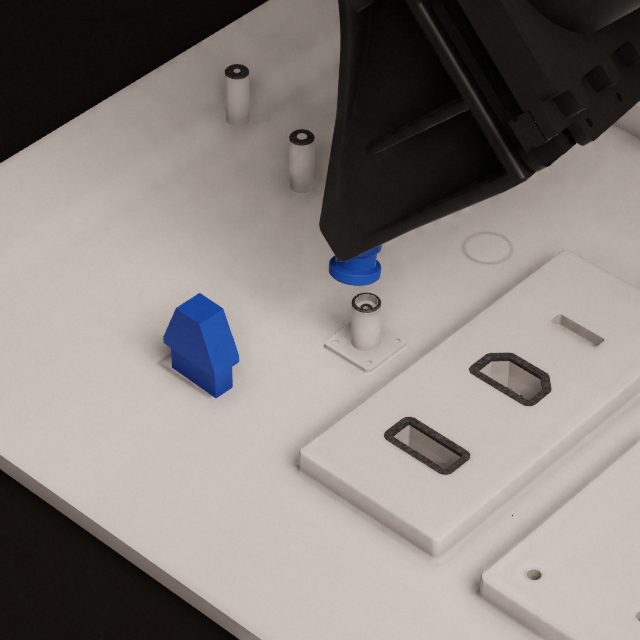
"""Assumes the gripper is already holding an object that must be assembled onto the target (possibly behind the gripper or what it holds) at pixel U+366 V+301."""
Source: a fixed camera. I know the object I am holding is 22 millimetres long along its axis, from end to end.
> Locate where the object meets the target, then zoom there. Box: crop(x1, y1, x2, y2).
crop(300, 220, 420, 340)
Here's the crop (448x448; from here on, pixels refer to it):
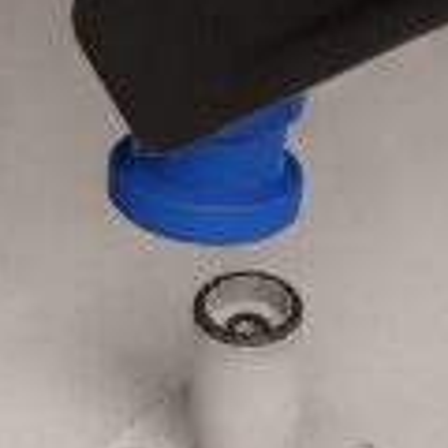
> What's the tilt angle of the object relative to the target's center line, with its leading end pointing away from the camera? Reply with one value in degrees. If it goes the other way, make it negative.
-13
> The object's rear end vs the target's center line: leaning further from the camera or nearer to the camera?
further
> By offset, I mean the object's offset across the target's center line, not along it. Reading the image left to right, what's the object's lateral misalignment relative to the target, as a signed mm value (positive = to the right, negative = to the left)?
-3.5 mm
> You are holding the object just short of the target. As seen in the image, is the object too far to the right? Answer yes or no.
No
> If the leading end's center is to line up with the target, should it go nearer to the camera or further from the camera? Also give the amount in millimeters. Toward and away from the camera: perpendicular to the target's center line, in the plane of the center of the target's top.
4.0 mm further
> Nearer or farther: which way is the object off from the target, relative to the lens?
Nearer
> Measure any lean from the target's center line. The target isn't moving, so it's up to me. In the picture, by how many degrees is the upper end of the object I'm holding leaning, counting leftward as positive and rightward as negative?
-5°
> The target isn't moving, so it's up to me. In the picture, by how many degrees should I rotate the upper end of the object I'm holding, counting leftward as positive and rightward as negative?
5°
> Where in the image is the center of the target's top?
(248, 304)
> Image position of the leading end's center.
(202, 201)
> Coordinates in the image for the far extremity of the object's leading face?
(201, 156)
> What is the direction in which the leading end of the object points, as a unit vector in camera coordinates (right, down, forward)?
[-0.10, 0.87, 0.48]
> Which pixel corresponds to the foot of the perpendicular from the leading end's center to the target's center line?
(251, 168)
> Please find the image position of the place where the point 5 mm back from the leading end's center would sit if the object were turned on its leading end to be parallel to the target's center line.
(203, 150)
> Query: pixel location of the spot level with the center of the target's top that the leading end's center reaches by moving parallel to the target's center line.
(200, 338)
